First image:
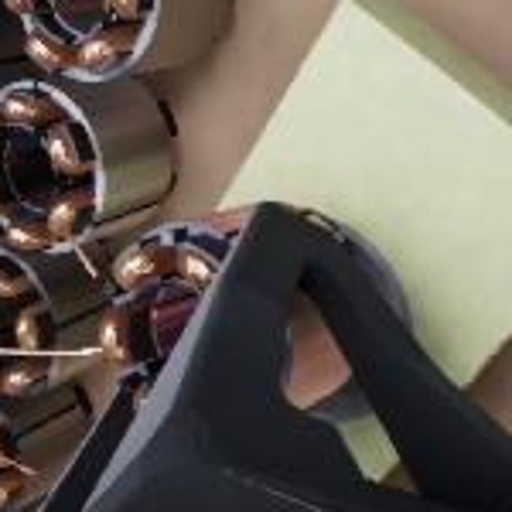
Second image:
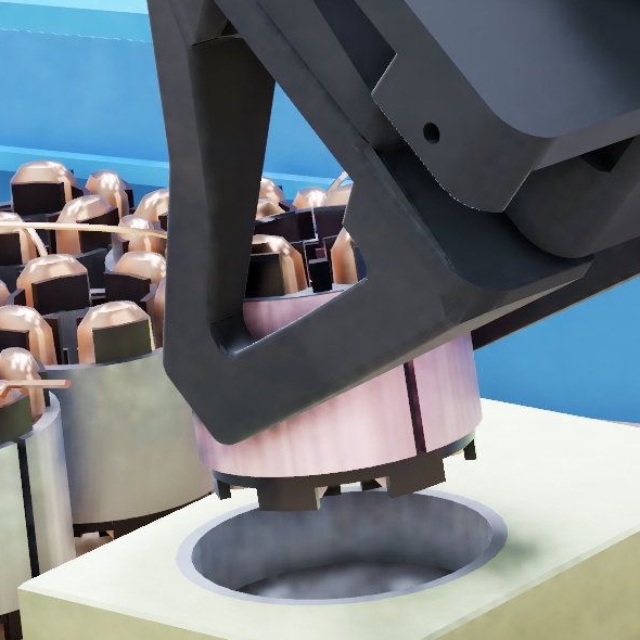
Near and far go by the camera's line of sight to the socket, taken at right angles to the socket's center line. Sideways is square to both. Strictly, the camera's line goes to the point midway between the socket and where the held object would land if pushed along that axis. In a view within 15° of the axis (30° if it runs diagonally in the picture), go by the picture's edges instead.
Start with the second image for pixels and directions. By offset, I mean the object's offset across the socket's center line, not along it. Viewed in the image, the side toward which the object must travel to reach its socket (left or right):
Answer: Left

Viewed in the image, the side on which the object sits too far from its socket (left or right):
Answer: Right

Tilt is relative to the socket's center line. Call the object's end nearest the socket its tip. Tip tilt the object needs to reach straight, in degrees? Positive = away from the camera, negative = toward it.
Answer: +5.0°

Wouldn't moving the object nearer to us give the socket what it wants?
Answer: Yes

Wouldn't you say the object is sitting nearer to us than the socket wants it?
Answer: No

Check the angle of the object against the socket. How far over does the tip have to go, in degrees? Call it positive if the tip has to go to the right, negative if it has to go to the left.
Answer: -3.5°

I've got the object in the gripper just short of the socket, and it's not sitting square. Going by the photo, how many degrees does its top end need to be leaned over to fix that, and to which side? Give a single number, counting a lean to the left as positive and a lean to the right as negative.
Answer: -3.5°
